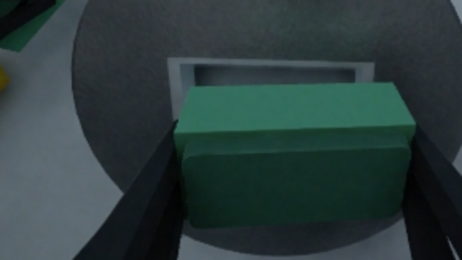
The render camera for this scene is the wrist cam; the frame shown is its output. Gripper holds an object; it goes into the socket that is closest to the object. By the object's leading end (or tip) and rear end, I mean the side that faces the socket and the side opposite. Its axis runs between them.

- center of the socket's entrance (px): (270, 107)
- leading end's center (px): (293, 124)
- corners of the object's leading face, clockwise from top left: (189, 86), (393, 81), (381, 157), (197, 165)
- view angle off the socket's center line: 34.7 deg
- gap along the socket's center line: 18.0 mm
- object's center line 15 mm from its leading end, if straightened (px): (290, 158)
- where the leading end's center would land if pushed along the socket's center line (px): (295, 94)

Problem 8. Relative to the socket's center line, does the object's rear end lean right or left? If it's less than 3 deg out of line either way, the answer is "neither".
right

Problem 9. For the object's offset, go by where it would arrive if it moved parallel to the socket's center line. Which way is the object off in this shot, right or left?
It's off to the right.

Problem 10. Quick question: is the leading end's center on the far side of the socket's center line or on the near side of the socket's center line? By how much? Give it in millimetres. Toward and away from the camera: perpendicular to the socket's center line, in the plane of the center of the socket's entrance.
7.2 mm to the near side

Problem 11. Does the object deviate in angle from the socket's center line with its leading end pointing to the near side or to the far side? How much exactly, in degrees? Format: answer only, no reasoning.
4.3 deg to the near side

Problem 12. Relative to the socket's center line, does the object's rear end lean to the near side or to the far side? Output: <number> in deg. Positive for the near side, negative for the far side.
-4.3

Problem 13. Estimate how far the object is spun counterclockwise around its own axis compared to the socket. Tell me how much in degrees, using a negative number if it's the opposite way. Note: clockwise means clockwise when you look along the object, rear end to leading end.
-1.0
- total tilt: 8.2 deg
